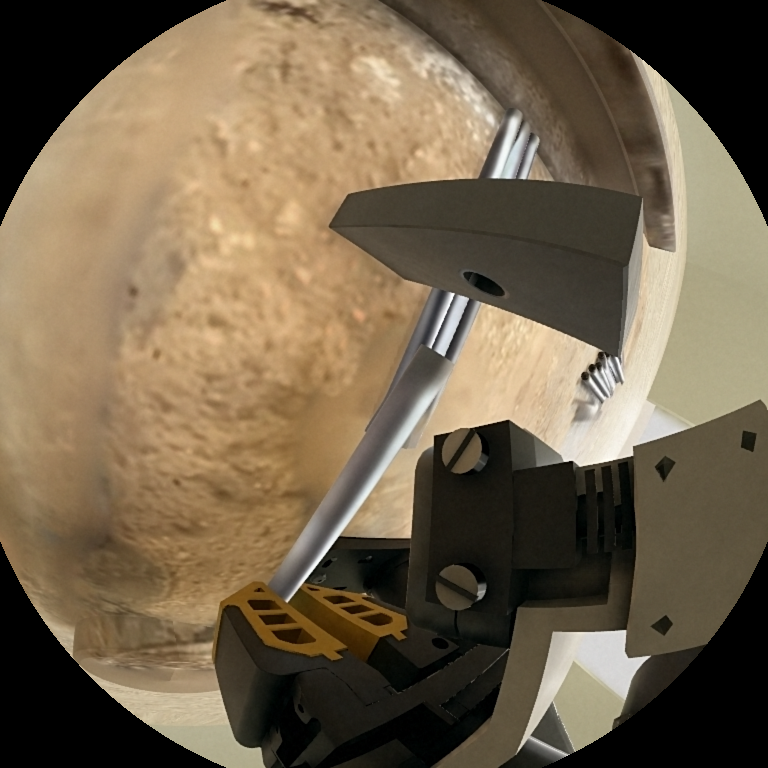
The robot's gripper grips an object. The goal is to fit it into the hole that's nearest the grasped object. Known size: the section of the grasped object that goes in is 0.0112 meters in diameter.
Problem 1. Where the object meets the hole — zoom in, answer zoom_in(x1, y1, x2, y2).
zoom_in(310, 200, 580, 470)
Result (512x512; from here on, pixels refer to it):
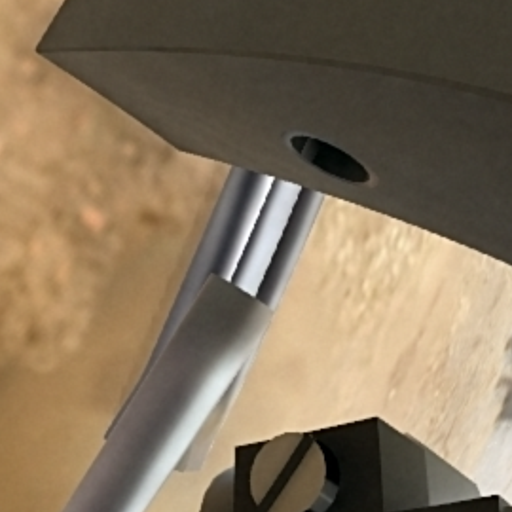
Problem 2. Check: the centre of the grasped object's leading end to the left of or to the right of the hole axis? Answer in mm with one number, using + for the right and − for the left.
-2
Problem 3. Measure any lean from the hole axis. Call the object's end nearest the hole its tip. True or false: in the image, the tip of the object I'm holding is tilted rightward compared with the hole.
True
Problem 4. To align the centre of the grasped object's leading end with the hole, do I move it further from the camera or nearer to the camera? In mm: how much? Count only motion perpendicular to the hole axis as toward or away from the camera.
Further, 1 mm
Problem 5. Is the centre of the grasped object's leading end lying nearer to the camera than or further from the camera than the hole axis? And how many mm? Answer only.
Nearer, 1 mm
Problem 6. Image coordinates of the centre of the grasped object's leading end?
(242,293)
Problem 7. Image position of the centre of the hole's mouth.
(329,159)
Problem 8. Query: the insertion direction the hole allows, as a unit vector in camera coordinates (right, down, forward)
[0.46, -0.87, -0.16]
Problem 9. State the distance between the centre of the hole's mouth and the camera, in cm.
8.7 cm
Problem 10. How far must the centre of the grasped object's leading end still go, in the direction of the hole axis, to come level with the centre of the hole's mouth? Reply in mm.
25 mm
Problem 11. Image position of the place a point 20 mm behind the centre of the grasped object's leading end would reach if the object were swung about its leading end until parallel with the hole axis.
(180,407)
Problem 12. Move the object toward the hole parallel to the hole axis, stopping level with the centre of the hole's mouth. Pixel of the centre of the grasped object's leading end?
(316,150)
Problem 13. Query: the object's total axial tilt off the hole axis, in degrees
5°
